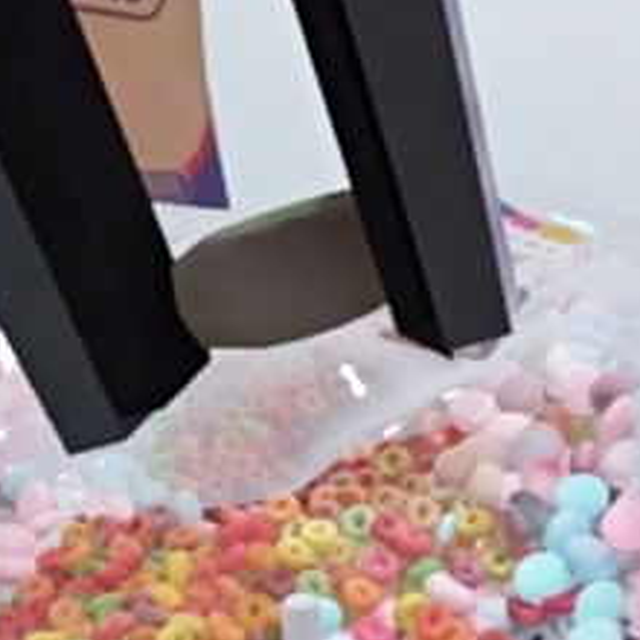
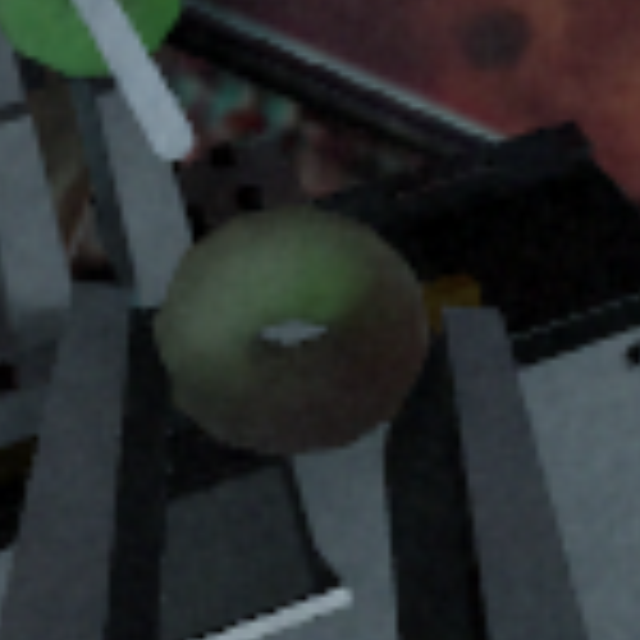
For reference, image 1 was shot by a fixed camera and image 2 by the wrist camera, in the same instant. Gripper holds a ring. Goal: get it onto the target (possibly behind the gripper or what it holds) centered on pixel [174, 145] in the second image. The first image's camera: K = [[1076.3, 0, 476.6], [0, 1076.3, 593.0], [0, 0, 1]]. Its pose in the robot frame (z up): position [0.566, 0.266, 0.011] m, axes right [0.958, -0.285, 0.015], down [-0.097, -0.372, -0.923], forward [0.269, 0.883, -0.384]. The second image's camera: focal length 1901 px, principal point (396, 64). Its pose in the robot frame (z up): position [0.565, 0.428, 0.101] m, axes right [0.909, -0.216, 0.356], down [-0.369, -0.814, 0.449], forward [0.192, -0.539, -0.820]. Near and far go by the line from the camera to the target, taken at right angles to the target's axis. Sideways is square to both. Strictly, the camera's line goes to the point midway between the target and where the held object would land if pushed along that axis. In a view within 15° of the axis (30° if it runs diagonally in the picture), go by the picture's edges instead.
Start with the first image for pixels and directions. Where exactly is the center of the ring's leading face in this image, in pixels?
(316, 320)
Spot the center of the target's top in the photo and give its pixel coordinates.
(300, 600)
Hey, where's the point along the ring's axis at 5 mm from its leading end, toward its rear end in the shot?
(292, 252)
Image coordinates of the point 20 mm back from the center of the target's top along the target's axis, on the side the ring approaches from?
(287, 351)
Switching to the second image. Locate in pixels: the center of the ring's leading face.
(291, 296)
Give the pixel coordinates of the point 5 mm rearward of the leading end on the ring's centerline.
(292, 344)
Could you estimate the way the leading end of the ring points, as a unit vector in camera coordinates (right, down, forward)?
[-0.06, -0.53, 0.85]
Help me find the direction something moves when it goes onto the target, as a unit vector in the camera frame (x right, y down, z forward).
[-0.36, -0.45, 0.82]
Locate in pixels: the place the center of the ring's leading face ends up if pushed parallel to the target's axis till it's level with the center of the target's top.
(202, 139)
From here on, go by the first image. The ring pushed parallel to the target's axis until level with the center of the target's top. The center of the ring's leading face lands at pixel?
(328, 599)
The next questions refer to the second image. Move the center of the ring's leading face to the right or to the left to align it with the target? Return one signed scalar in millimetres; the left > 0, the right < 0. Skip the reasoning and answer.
2.1
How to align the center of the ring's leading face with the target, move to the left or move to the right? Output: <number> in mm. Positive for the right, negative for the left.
-2.1
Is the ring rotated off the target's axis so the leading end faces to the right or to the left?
Right
